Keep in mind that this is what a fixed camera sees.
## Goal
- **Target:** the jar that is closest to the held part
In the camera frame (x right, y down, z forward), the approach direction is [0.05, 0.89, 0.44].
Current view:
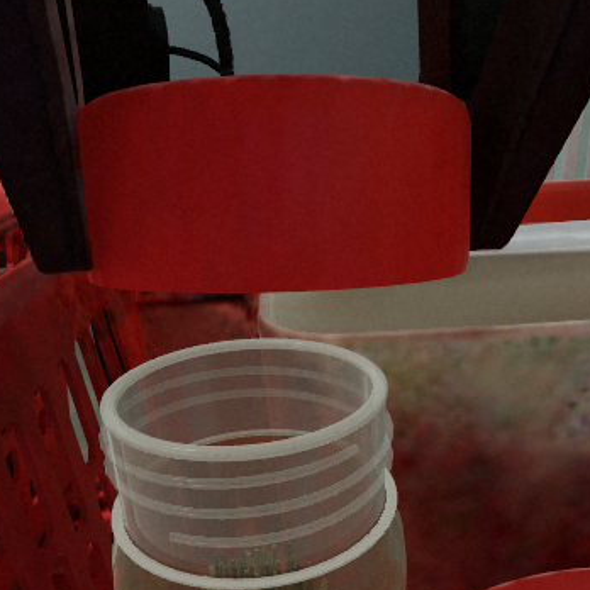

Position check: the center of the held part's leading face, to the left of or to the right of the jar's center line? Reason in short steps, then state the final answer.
Bottom at [278, 270], jar at [244, 382]
Gap along the axis ≈ 12.7 mm
Pushed straight on, it lands at [285, 371]
Its miss has a component of 40.9 px to the right
Scale that way ≈ 8.11 px/mm
Offset = 40.9 / 8.11 = 5.0 mm
Answer: right
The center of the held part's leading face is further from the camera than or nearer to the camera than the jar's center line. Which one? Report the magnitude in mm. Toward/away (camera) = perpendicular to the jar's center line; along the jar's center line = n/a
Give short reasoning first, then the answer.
Bottom at [278, 270], jar at [244, 382]
Gap along the axis ≈ 12.7 mm
Pushed straight on, it lands at [285, 371]
Its miss has a component of 8.1 px further from the camera
Scale that way ≈ 3.05 px/mm
Offset = 8.1 / 3.05 = 2.7 mm
Answer: 2.7 mm further
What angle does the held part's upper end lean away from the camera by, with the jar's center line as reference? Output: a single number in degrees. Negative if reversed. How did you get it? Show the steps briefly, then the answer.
If it were straight, the held part would be seen about 77° from end-on
It's seen about 85° from end-on
Its upper end leans 85 - 77 = 8° further from the camera, so its bottom points nearer to the camera
Answer: 8
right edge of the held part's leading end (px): [459, 264]
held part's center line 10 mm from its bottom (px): [275, 178]
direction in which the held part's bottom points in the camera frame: [0.02, 0.95, 0.32]
